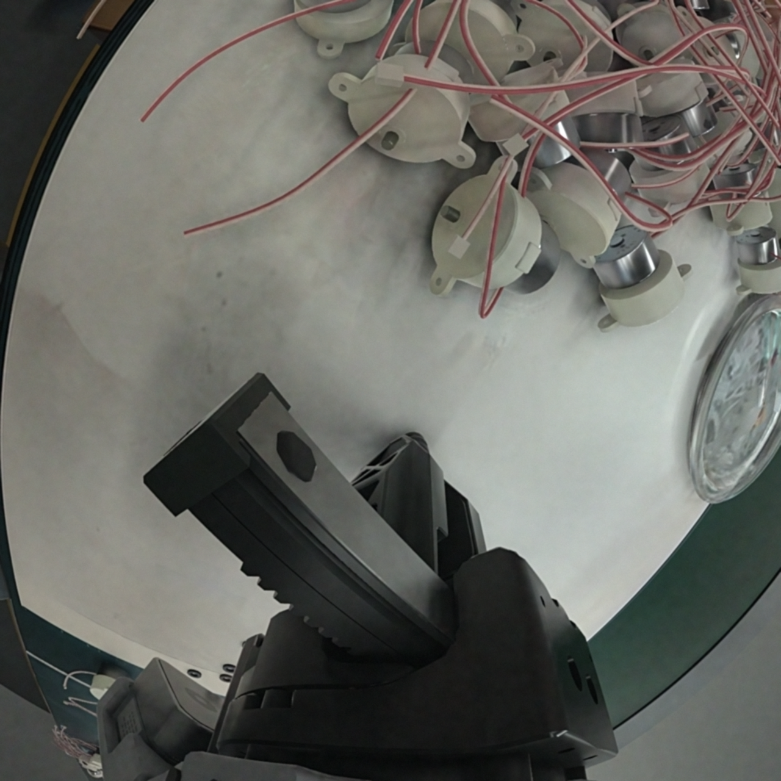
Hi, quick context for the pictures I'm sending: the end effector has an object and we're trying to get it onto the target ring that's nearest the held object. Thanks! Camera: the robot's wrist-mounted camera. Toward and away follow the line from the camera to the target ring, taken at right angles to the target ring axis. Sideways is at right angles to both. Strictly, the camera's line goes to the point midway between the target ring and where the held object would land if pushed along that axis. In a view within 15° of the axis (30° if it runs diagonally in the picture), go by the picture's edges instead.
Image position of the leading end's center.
(415, 452)
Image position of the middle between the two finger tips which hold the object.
(412, 452)
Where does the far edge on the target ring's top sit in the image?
(419, 460)
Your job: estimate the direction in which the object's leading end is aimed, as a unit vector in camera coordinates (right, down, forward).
[0.08, -0.41, 0.91]
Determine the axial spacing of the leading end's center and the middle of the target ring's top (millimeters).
1.7
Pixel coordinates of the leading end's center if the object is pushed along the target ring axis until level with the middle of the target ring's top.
(414, 449)
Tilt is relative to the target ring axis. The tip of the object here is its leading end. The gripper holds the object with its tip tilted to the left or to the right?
The tip is tilted to the right.
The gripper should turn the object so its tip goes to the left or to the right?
So the tip goes to the left.
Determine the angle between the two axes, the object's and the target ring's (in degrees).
14
